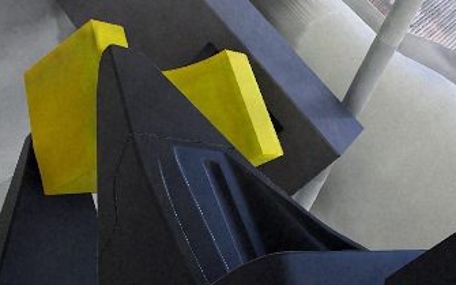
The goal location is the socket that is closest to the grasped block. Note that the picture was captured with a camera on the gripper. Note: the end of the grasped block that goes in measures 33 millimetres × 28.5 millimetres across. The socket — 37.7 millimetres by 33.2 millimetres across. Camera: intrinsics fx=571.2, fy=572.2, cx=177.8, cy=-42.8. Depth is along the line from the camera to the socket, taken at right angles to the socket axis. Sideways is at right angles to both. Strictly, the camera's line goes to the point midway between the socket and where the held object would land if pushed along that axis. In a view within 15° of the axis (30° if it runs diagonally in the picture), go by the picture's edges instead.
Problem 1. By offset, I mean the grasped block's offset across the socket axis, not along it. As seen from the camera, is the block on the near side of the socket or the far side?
near
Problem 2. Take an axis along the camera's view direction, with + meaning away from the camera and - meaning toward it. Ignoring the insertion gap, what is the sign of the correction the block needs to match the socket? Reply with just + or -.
+
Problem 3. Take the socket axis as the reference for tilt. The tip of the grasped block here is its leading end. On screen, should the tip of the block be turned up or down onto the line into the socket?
up
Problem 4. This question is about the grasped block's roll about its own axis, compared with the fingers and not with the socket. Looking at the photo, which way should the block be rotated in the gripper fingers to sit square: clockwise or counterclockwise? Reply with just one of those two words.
counterclockwise
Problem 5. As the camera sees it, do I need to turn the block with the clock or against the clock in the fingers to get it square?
against
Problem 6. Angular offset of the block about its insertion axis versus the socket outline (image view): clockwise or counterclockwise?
clockwise
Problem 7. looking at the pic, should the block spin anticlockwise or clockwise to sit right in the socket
anticlockwise
